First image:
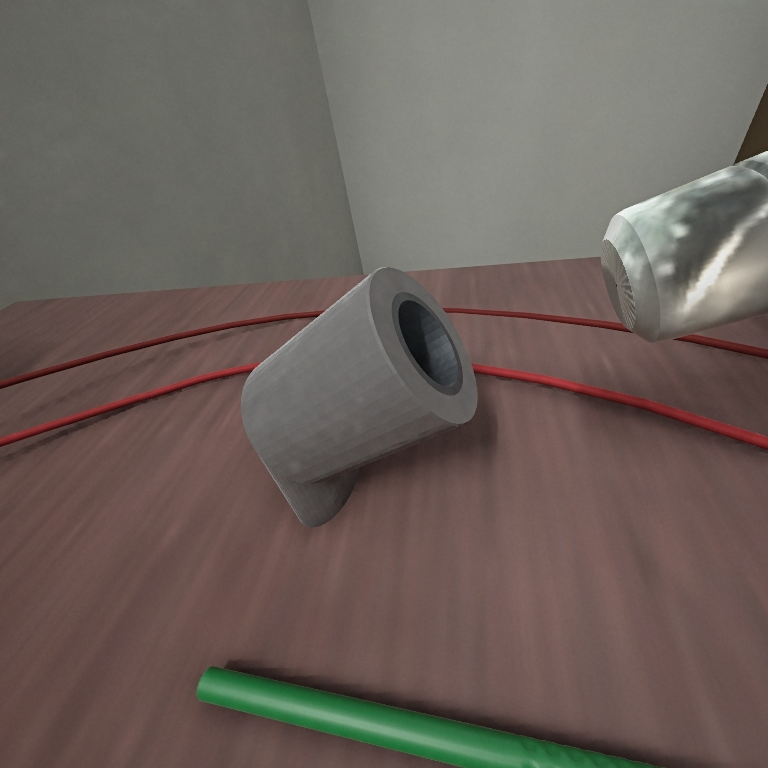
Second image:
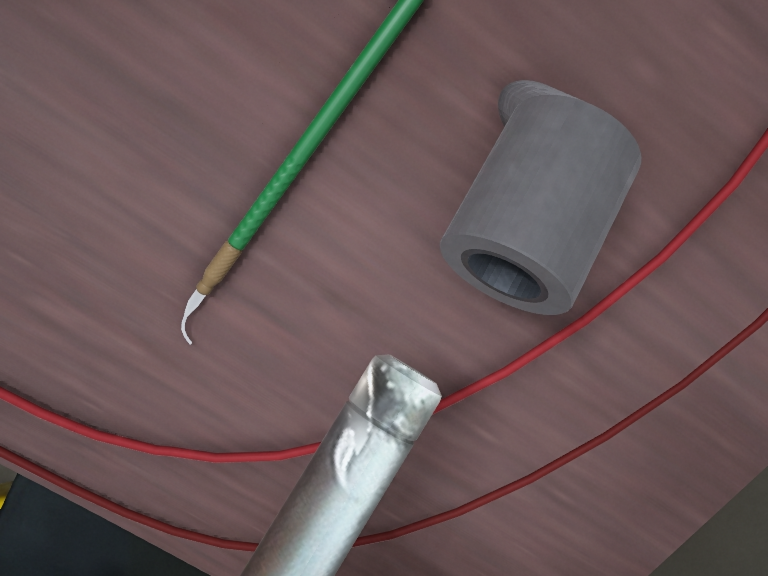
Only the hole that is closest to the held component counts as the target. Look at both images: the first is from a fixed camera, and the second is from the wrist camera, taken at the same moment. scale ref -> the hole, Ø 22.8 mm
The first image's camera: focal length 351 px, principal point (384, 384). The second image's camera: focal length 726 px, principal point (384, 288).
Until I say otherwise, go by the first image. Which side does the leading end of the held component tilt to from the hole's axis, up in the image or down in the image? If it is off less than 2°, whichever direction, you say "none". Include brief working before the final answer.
Leading end at (616, 285)
10 mm back along its center line: (691, 260)
If it were straight, that would be at (690, 247)
The difference has a component of 12.6 px down in the image
At about 6.68 px/mm, that's 12.6 / 6.68 = 1.9 mm
Its rear end leans asin(1.9 / 10) = 11° that way, so its leading end points up in the image
Answer: up
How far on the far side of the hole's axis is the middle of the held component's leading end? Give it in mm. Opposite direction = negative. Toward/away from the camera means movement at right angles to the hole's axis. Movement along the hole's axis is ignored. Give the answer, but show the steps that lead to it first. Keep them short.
The first image: leading end at (616, 285), hole at (430, 342)
The second image: leading end at (412, 368), hole at (503, 276)
Let g be the gap along the axis, d the offset away from the first image's camera, and s the offset downward in the first image
s ≈ 7.7 mm
In the first image it looks 30.5 mm out along the axis: 0.92 g + 0.4 d - 0.02 s = 30.5
In the second image it looks -10.2 mm across the axis (right is positive): 0.59 d - 0.81 s = -10.2
Solving: g = 36.2 mm, d = -6.7 mm
Answer: -6.7
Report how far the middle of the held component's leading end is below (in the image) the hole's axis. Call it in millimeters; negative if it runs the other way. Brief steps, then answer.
Leading end at (616, 285), hole at (430, 342)
Gap along the axis ≈ 36.3 mm
Pushed straight in, it lands at (435, 378)
Its miss has a component of 33.9 px down in the image
Scale that way ≈ 4.39 px/mm
Offset = 33.9 / 4.39 = 7.7 mm
Answer: 7.7
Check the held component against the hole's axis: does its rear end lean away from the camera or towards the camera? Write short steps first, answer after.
If it were straight, the held component would be seen about 92° from end-on
It's seen about 102° from end-on
Its rear end leans 102 - 92 = 10° away from the camera, so its leading end points towards the camera
Answer: away
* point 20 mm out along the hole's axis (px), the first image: (508, 296)
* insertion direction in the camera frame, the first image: [-0.73, 0.41, 0.55]
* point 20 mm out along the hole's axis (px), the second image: (472, 336)
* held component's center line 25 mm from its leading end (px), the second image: (364, 447)
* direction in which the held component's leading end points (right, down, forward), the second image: [0.52, -0.85, 0.03]
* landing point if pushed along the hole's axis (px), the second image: (472, 259)
